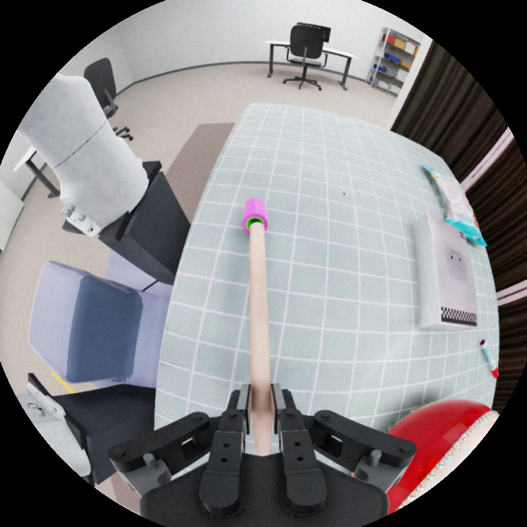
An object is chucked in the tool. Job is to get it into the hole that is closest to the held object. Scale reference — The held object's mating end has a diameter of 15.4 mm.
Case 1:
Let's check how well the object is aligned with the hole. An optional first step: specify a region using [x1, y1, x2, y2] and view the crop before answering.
[200, 180, 300, 280]
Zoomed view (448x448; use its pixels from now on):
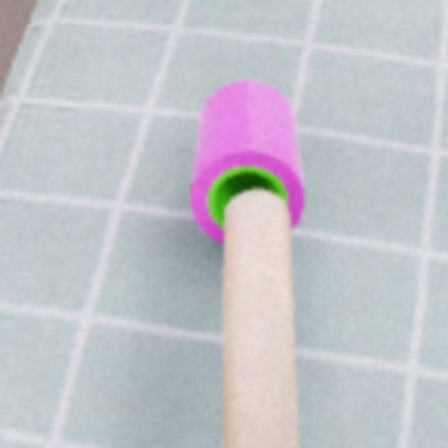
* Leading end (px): (256,203)
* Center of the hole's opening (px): (247,201)
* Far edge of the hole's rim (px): (247,230)
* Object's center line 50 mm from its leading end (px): (260,390)
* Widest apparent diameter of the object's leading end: 56 px
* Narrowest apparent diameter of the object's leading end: 36 px
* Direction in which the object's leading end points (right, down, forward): [-0.03, -0.88, 0.48]
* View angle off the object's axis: 50 deg
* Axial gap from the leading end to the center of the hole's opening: 4 mm
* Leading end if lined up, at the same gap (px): (247,210)
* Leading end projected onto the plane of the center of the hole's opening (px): (256,195)
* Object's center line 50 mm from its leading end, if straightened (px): (259,333)

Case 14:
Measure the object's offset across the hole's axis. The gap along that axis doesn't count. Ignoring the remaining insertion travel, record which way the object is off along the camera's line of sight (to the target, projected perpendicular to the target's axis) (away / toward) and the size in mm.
Toward, 2 mm

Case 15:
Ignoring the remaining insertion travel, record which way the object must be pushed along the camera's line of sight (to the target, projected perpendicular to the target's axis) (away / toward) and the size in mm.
Away, 2 mm

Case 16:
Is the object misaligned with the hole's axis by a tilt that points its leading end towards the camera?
Yes

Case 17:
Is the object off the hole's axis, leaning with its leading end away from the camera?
No
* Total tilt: 20 deg
